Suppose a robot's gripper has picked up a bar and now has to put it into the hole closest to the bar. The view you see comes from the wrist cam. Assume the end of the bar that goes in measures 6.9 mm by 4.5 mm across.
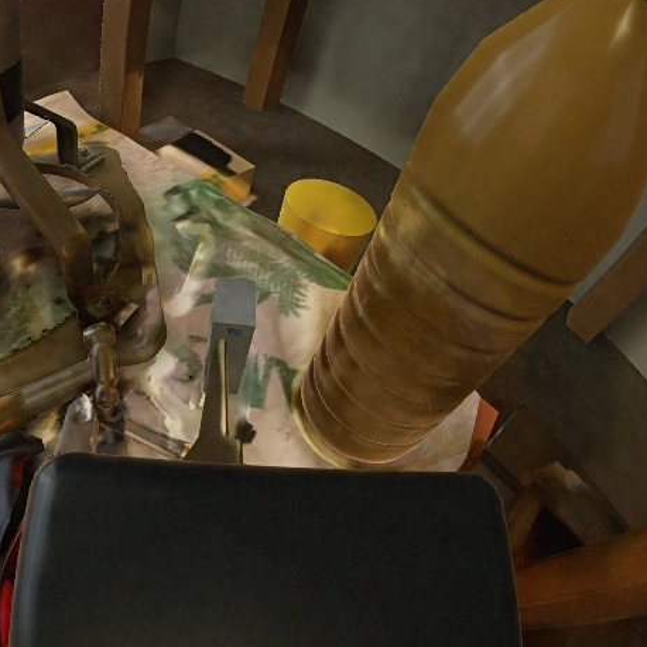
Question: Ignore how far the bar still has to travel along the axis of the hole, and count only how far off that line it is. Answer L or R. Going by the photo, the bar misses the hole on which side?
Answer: L

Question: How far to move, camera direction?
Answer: 7 mm away from the camera.

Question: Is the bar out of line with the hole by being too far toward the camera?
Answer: Yes

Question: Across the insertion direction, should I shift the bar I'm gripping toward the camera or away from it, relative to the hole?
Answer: I should shift it away from the camera.
